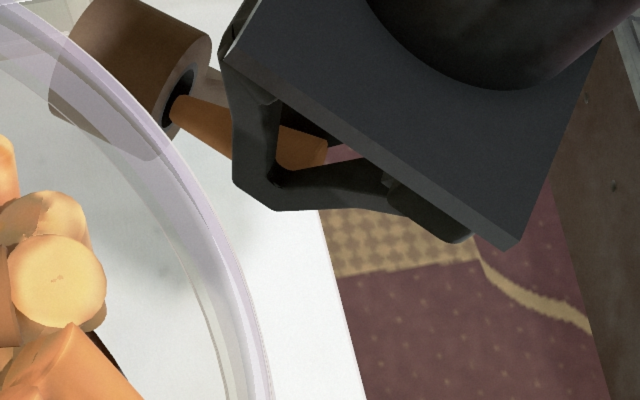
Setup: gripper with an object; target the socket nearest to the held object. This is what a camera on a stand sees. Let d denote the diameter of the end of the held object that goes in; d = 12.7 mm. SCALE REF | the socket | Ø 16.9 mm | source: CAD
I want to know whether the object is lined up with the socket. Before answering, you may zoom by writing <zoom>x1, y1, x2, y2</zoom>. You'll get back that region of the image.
<zoom>100, 10, 330, 240</zoom>
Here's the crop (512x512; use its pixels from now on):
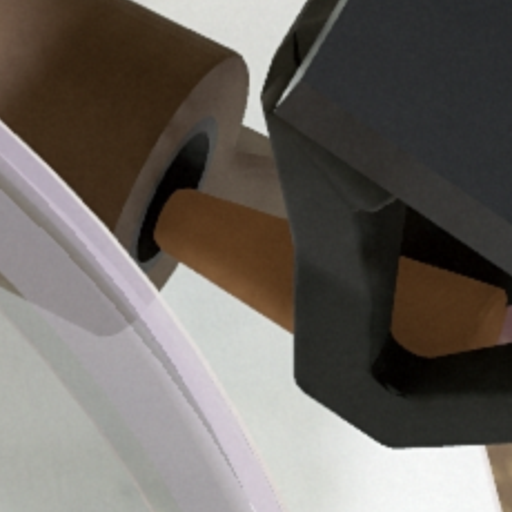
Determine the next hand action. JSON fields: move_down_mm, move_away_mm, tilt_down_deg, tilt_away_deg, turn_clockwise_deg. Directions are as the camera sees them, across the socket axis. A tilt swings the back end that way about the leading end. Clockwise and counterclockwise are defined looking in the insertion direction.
{"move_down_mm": -2.2, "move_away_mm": 7.0, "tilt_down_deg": 1, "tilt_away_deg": 1, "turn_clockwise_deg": 0}
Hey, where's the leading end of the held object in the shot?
(165, 214)
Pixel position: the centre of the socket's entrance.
(173, 197)
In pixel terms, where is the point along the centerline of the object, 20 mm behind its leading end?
(319, 287)
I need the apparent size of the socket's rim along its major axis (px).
147
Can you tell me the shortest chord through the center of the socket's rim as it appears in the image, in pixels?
37
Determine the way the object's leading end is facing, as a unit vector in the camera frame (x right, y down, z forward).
[-0.89, -0.42, 0.17]
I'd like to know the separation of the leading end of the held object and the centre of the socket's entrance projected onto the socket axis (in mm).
1.9
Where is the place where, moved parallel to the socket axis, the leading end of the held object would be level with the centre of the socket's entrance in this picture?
(151, 207)
